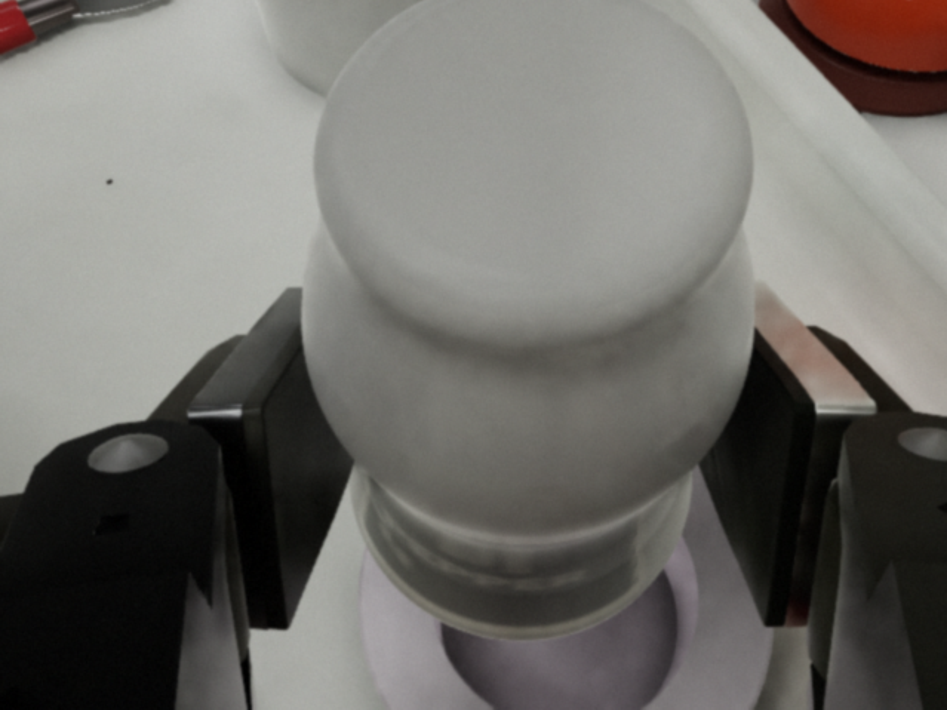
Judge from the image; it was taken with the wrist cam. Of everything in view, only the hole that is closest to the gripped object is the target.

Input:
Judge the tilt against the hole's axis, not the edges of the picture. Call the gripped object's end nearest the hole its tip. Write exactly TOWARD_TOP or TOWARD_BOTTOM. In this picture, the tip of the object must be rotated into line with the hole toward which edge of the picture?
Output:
TOWARD_BOTTOM
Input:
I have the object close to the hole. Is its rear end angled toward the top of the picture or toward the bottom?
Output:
Bottom
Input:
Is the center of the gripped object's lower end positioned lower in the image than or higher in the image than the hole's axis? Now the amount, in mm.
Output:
6 mm higher
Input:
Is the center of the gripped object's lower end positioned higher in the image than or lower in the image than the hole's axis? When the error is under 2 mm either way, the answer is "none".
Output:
Higher
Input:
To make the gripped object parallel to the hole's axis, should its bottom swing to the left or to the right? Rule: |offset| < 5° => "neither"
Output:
neither
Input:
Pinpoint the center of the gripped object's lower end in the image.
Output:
(519, 465)
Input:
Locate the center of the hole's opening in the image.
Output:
(562, 586)
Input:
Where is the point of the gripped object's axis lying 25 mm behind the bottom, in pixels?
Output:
(521, 394)
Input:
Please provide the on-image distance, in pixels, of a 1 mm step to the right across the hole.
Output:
5.8
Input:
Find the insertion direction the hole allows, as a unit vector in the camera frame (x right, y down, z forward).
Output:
[0.05, 0.48, 0.88]
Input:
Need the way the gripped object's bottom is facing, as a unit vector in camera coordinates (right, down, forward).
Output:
[0.03, 0.42, 0.91]
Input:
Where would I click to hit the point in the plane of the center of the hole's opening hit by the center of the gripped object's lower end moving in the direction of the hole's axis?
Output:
(519, 553)
